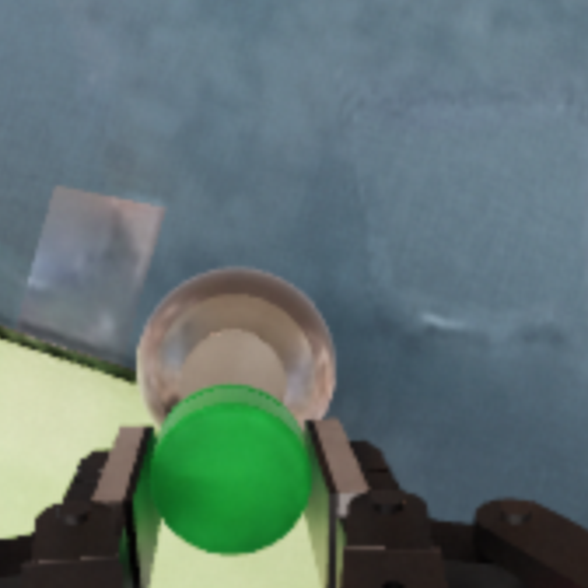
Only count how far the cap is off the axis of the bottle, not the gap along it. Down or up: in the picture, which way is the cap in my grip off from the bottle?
down
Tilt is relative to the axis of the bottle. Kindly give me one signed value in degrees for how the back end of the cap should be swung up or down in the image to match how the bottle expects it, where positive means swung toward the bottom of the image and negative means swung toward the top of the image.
-6°
